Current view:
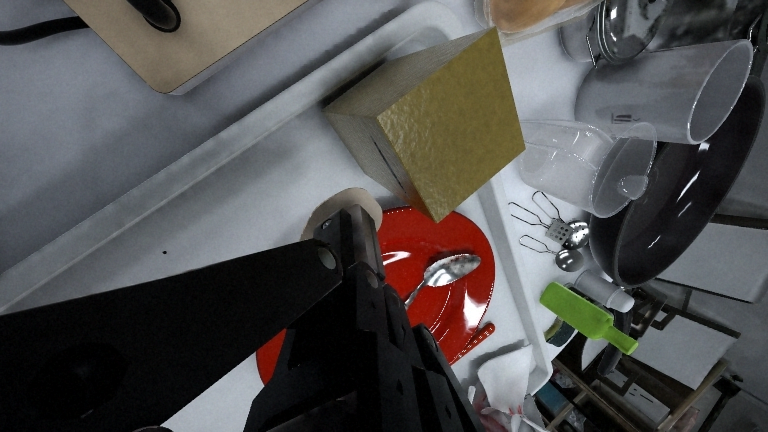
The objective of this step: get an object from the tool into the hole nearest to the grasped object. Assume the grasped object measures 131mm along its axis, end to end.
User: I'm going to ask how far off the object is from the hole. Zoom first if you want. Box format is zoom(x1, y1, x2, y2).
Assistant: zoom(340, 140, 450, 250)
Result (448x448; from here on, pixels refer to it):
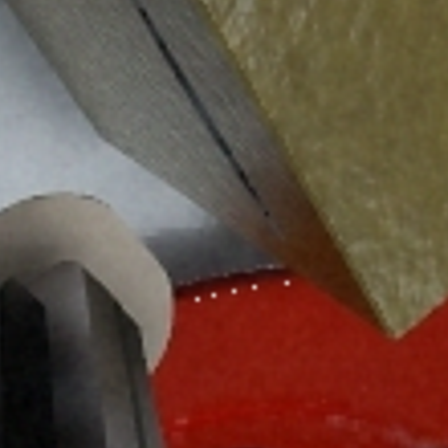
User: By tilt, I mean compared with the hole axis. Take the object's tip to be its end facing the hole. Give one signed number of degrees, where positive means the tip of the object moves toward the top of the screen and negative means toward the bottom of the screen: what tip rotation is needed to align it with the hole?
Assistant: -4.2
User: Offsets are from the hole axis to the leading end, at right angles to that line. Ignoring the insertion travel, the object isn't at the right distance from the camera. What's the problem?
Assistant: It's too close to the camera.
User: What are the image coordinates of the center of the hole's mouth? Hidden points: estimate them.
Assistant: [206, 119]
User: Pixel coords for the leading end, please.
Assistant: [138, 239]
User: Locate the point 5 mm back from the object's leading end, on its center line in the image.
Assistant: [106, 269]
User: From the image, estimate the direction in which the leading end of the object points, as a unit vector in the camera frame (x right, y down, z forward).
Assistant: [0.72, -0.69, 0.09]
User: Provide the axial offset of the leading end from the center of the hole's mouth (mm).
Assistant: 16
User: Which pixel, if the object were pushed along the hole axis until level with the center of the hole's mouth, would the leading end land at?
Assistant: [248, 150]
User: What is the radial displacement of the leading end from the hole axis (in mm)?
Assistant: 9
